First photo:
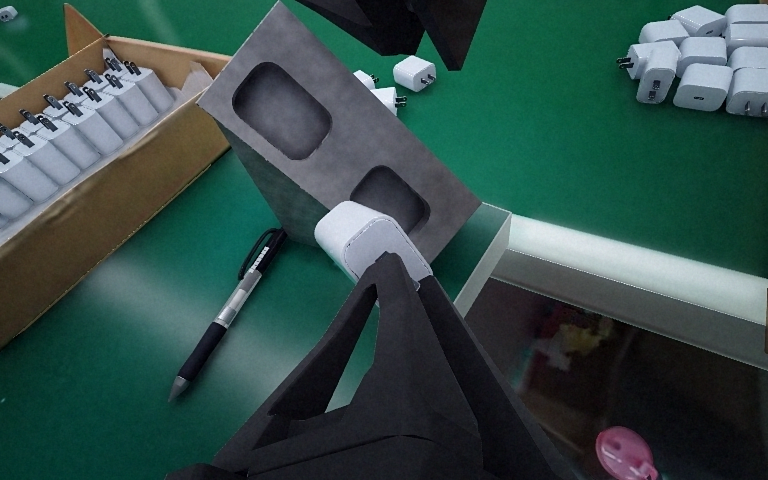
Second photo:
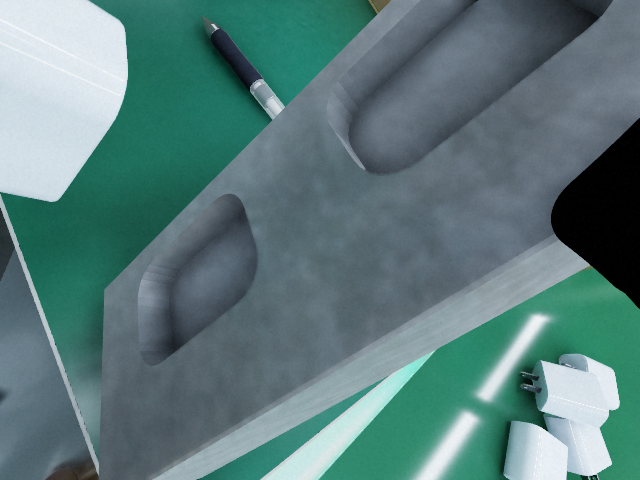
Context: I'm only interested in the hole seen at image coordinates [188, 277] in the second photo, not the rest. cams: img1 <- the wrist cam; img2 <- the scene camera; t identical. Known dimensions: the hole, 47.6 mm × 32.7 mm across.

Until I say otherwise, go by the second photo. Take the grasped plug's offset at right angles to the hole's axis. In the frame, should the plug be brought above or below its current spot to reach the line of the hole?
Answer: Below

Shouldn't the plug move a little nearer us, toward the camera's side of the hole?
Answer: Yes

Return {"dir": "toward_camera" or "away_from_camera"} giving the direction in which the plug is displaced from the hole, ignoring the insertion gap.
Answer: {"dir": "away_from_camera"}

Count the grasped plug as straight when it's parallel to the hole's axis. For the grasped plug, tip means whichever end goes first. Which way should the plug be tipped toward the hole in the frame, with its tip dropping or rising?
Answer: dropping

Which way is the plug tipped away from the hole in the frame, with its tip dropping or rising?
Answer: rising
